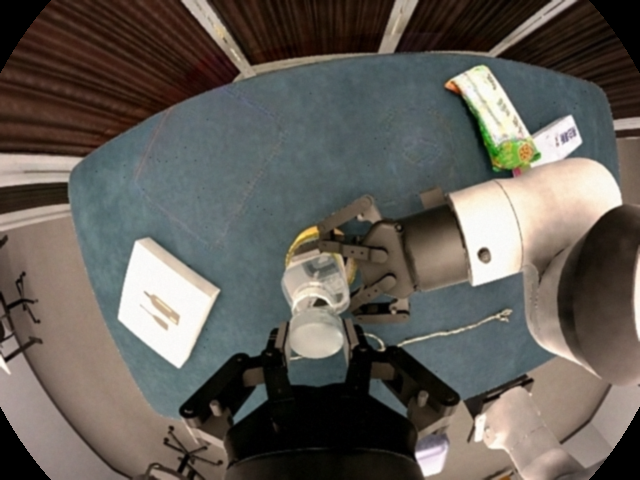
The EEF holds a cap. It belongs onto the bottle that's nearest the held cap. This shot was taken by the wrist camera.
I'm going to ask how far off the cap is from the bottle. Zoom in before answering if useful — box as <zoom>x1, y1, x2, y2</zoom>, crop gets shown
<zoom>270, 270, 370, 370</zoom>
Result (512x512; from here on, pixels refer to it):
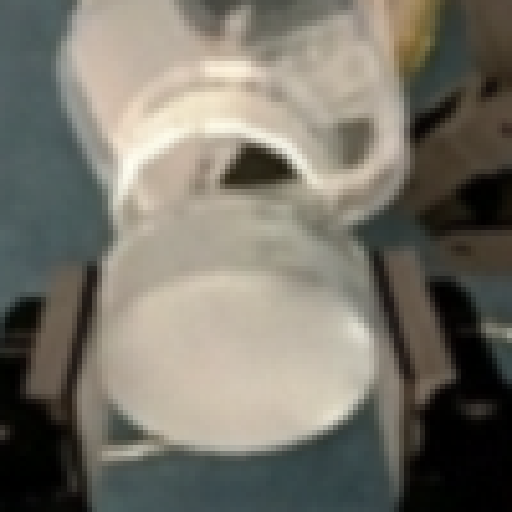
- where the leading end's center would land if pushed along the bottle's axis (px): [238, 254]
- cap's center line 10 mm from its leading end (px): [237, 332]
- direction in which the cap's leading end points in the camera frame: [-0.05, -0.44, 0.90]
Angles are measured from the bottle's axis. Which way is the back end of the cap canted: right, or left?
It's canted right.
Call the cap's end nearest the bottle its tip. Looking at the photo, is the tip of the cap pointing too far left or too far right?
It's pointing too far left.
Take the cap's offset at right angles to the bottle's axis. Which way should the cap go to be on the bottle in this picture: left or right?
left
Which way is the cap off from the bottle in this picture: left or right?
right
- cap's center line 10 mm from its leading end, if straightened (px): [231, 320]
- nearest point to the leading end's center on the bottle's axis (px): [216, 252]
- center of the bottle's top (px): [220, 222]
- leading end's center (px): [235, 285]
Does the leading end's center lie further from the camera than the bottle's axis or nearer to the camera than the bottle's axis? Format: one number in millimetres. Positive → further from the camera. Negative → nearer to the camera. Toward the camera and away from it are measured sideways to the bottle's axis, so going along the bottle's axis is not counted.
5.4
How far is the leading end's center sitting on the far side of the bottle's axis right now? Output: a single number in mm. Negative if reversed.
5.4
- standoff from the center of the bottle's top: 9.6 mm
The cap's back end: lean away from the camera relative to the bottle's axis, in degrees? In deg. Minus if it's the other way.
14
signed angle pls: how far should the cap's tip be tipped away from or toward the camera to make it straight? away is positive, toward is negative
+14°
